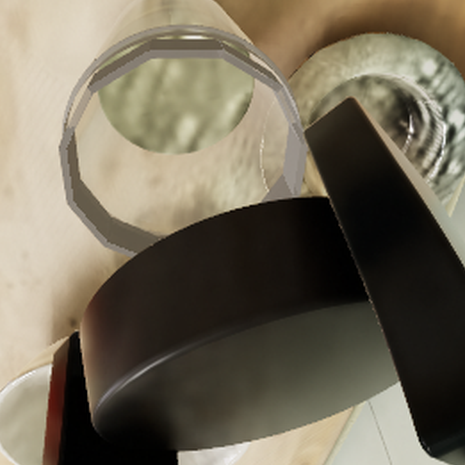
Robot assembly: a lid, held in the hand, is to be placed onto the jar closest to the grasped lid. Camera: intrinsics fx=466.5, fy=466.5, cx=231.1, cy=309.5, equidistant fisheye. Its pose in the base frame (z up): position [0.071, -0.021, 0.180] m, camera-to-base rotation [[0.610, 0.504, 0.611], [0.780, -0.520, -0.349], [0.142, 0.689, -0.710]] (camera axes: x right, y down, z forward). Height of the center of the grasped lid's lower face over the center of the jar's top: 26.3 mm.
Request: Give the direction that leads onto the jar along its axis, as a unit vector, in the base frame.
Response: [0.00, 0.00, -1.00]

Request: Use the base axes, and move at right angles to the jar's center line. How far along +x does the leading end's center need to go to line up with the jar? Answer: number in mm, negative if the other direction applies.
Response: -13.5

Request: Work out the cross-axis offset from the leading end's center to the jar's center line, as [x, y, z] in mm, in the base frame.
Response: [-13.5, 0.3, 0.0]

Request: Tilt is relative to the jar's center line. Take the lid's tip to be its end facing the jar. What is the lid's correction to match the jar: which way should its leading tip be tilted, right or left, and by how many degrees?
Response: Right, 4 degrees

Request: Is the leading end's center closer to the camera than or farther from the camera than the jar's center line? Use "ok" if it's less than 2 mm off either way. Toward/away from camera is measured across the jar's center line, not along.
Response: Farther

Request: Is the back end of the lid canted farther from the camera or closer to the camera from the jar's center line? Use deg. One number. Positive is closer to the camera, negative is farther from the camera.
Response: -18

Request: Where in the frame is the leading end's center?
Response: x=256, y=316

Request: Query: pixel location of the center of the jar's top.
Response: x=184, y=170

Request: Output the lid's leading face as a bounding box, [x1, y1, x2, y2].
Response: [80, 194, 416, 386]

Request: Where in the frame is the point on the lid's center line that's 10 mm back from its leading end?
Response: x=276, y=379

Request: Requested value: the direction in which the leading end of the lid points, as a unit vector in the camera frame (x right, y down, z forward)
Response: [-0.25, -0.85, 0.46]

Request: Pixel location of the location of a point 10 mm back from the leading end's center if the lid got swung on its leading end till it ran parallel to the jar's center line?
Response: x=269, y=370

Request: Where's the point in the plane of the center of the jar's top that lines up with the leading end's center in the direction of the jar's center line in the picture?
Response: x=230, y=218
